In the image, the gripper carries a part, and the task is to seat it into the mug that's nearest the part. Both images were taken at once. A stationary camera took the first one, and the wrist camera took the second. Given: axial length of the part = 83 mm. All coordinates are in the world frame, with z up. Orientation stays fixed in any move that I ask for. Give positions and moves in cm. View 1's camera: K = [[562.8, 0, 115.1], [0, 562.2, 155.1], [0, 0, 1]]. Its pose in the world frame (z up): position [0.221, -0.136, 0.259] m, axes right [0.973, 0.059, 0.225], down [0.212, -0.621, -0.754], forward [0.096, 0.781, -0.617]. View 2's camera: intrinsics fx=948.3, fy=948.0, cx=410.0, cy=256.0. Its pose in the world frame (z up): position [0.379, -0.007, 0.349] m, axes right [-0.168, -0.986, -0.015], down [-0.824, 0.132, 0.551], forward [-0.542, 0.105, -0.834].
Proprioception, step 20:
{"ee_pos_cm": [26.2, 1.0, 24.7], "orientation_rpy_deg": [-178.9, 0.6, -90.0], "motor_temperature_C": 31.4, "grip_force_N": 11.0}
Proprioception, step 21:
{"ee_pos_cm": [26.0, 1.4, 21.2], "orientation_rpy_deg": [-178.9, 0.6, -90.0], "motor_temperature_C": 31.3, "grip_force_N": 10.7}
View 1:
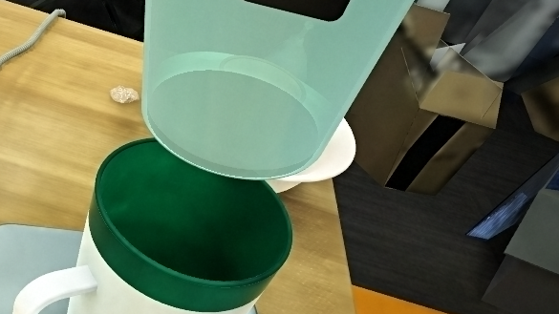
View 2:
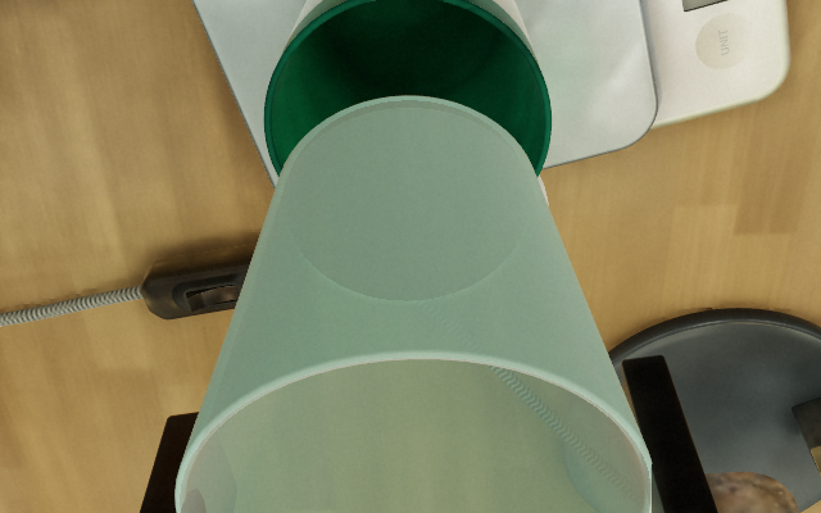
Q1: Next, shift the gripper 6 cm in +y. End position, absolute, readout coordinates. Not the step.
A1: [26.0, 7.4, 21.2]
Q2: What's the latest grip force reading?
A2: 10.7 N
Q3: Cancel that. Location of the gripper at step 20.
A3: [26.2, 1.0, 24.7]
